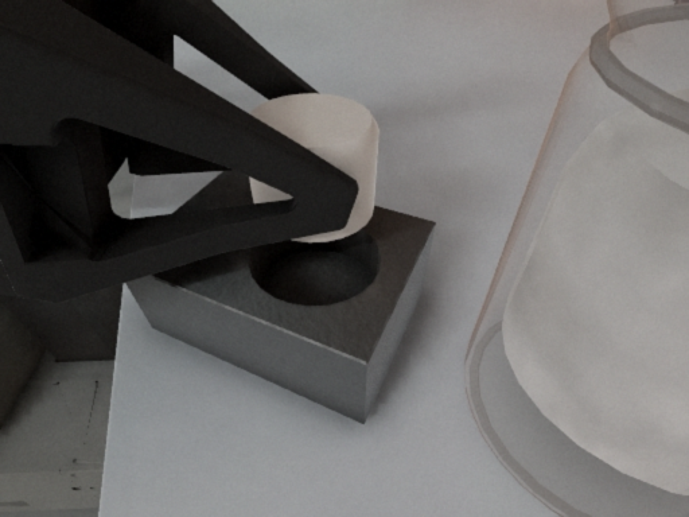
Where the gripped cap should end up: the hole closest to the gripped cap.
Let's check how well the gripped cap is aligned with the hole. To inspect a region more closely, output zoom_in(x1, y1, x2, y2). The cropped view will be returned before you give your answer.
zoom_in(130, 50, 470, 390)
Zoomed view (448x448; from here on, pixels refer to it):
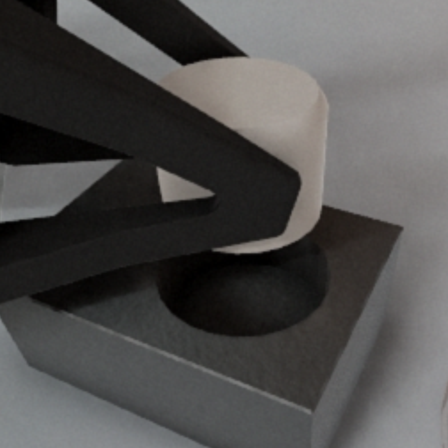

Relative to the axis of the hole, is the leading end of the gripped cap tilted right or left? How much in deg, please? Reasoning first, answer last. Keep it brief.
Leading end at (243, 203)
20 mm back along its center line: (237, 129)
If it were straight, that would be at (237, 129)
The difference has a component of 0.2 px right
At about 4.66 px/mm, that's 0.2 / 4.66 = 0.0 mm
Its rear end leans asin(0.0 / 20) = 0° that way
So: 0°

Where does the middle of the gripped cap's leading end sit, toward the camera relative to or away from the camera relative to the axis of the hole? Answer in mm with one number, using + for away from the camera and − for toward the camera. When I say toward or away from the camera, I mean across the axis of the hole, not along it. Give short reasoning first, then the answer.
Leading end at (243, 203), hole at (243, 271)
Gap along the axis ≈ 14.0 mm
Pushed straight in, it lands at (246, 246)
Its miss has a component of 24.1 px away from the camera
Scale that way ≈ 2.69 px/mm
Offset = 24.1 / 2.69 = 9.0 mm
So: 9.0
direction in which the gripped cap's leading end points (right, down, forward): [0.01, 0.72, 0.70]
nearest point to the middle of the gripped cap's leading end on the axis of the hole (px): (239, 228)
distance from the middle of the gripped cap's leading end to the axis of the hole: 9.1 mm
